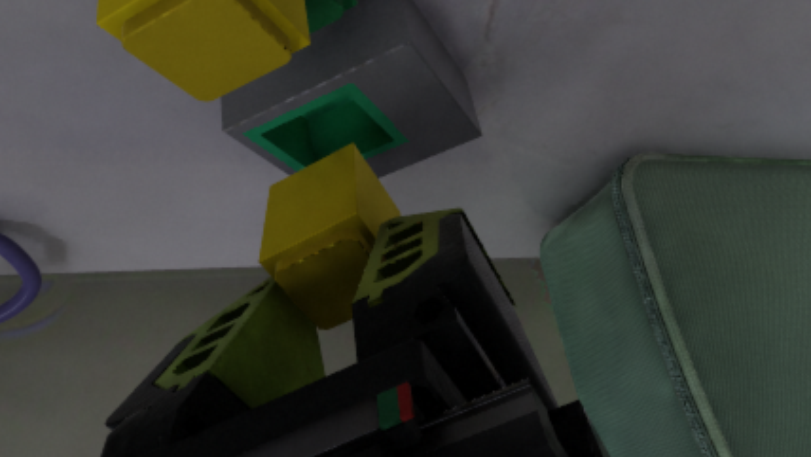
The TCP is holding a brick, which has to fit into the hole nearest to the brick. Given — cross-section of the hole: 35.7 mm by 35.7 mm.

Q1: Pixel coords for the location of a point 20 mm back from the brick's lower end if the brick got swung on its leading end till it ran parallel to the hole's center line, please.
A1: (344, 253)
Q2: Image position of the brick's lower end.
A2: (336, 199)
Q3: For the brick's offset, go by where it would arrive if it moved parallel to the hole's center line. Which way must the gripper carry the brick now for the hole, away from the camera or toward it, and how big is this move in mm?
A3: Away from the camera, 5 mm.
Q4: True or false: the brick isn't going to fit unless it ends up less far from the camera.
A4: False
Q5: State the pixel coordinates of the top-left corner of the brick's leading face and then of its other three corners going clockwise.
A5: (269, 186), (353, 142), (400, 212), (321, 251)
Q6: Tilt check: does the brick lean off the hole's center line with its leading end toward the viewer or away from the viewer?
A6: Away
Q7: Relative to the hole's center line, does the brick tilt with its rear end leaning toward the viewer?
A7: Yes
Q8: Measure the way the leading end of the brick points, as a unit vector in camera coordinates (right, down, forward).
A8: [-0.08, -0.56, 0.82]
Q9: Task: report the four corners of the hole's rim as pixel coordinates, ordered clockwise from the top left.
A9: (259, 134), (347, 93), (394, 140), (315, 174)
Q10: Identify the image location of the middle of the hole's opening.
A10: (329, 137)
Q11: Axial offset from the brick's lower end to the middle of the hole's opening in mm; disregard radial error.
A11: 28 mm
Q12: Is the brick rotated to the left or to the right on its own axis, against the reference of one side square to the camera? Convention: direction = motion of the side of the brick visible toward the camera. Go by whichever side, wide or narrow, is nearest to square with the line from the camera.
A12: Left
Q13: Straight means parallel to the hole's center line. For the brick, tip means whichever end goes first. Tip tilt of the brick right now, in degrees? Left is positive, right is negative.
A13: -4°
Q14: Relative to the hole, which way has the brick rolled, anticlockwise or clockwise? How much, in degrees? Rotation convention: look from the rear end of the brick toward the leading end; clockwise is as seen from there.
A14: 2 deg clockwise
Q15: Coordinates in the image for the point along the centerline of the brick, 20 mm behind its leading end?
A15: (336, 235)
